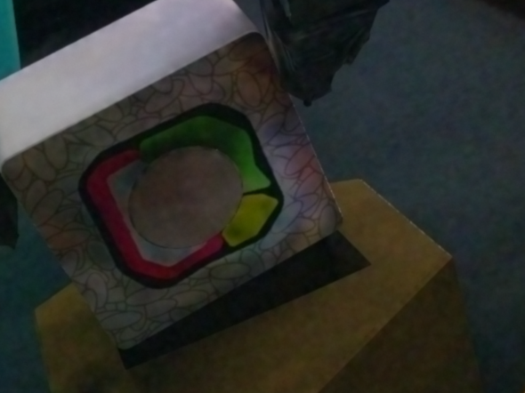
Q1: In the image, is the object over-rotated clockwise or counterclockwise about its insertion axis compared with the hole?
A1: clockwise
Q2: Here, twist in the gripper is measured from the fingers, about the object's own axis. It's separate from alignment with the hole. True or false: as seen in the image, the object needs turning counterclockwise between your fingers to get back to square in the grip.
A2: False
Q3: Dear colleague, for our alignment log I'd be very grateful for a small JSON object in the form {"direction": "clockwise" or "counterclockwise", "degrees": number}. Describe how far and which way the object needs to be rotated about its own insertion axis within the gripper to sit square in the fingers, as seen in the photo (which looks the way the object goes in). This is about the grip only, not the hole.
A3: {"direction": "clockwise", "degrees": 11}
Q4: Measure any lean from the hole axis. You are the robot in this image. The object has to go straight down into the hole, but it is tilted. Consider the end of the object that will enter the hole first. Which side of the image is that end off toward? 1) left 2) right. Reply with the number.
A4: 2
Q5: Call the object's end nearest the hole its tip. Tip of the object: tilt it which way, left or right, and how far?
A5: 8° to the left
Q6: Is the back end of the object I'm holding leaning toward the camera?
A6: Yes.
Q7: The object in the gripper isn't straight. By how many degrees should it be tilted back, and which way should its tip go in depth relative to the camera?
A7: 12°, tip toward the camera
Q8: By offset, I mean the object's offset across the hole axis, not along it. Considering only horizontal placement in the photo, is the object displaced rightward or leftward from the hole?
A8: It's displaced leftward.
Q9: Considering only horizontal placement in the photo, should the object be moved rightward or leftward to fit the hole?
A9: It should be moved rightward.
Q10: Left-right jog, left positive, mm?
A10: -0.9 mm
